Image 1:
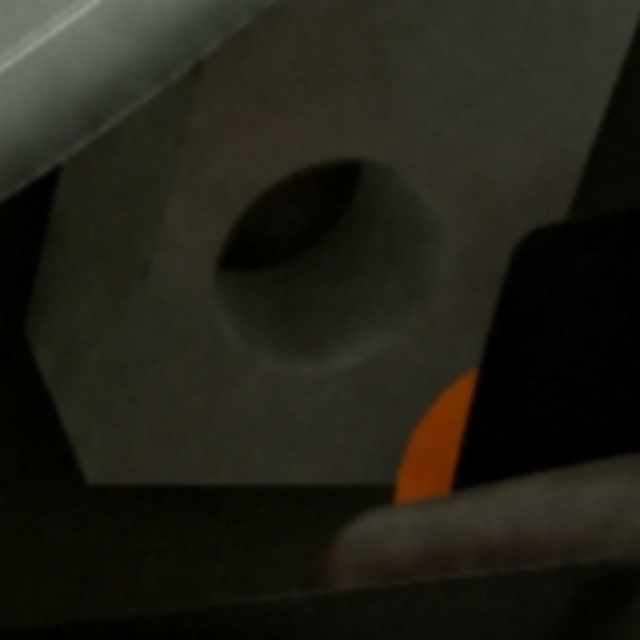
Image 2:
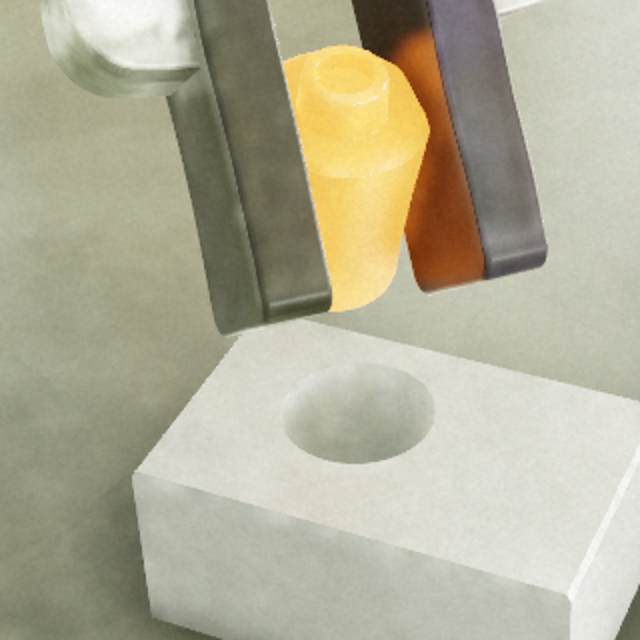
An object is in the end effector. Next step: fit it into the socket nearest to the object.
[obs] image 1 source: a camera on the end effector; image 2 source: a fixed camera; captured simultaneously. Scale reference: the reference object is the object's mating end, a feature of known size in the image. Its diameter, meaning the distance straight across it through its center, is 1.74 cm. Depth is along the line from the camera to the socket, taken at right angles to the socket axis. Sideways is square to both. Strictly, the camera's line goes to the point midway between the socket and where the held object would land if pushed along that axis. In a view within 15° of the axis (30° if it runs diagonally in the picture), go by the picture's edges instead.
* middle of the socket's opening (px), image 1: (332, 270)
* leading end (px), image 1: (492, 468)
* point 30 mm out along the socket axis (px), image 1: (511, 503)
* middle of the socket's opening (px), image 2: (357, 411)
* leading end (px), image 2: (326, 257)
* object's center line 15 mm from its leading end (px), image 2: (336, 164)
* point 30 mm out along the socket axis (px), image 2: (347, 202)
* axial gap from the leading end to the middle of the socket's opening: 23.8 mm
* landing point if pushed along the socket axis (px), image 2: (336, 421)
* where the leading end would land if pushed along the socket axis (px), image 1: (355, 291)
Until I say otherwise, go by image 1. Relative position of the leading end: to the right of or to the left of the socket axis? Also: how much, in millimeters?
0.4 mm right
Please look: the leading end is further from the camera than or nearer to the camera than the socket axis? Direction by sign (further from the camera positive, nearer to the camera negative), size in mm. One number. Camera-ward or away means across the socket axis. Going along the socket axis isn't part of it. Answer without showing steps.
3.0
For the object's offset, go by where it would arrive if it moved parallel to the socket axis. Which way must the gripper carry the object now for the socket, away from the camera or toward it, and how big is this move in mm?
Toward the camera, 3.0 mm.
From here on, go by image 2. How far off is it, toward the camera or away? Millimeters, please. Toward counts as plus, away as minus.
+1.5 mm
